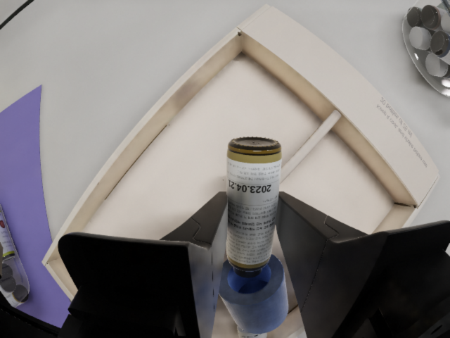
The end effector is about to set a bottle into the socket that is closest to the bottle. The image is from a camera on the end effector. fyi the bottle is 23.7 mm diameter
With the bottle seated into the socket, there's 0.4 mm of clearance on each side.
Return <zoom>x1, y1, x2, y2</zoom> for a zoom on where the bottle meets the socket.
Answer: <zoom>110, 80, 340, 310</zoom>
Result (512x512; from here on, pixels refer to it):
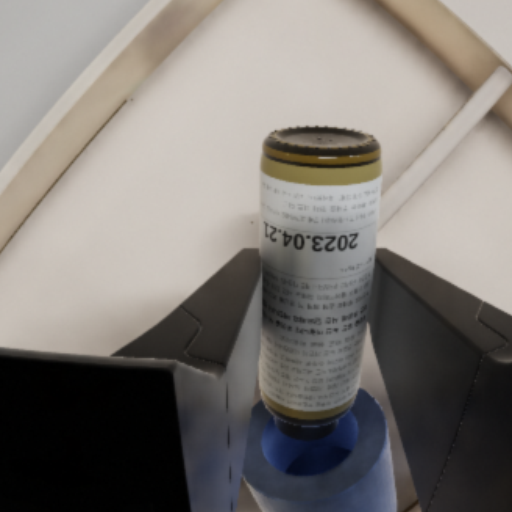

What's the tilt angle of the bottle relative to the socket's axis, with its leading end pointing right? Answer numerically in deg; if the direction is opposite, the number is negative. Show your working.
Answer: Leading end at [306, 418]
50 mm back along its center line: [317, 233]
If it were straight, that would be at [255, 258]
The difference has a component of 69.2 px right
At about 5.11 px/mm, that's 69.2 / 5.11 = 13.5 mm
Its rear end leans asin(13.5 / 50) = 16° that way, so its leading end points left
=> -16

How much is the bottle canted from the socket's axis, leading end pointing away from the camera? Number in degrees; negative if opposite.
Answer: -6

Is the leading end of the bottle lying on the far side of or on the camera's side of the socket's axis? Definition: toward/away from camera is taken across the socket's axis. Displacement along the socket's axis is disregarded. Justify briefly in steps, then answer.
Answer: Leading end at [306, 418], socket at [309, 434]
Gap along the axis ≈ 3.6 mm
Pushed straight in, it lands at [308, 426]
Its miss has a component of 8.1 px away from the camera
Scale that way ≈ 3.08 px/mm
Offset = 8.1 / 3.08 = 2.6 mm
=> Far side
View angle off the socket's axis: 36°
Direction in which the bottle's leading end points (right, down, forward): [0.00, 0.95, 0.32]
